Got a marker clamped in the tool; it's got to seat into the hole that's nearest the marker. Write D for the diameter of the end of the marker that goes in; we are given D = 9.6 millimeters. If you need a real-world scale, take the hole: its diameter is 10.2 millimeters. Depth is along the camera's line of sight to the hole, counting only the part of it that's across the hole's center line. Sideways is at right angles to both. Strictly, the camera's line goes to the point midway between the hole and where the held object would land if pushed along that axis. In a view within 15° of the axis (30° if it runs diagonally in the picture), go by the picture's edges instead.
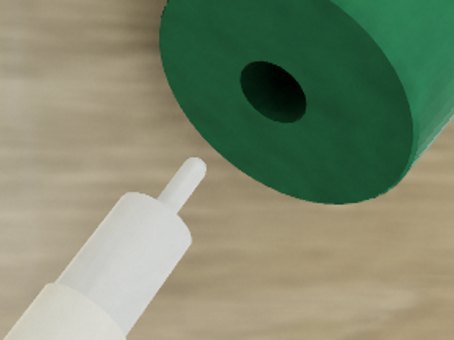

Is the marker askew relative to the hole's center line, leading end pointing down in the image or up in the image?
Up
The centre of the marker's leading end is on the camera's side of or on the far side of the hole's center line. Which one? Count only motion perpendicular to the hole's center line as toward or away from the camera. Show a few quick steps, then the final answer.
Leading end at [200, 160], hole at [272, 92]
Gap along the axis ≈ 18.9 mm
Pushed straight in, it lands at [285, 77]
Its miss has a component of 20.3 px towards the camera
Scale that way ≈ 4.98 px/mm
Offset = 20.3 / 4.98 = 4.1 mm
=> Camera's side
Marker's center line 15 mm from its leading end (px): [134, 250]
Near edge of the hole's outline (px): [290, 74]
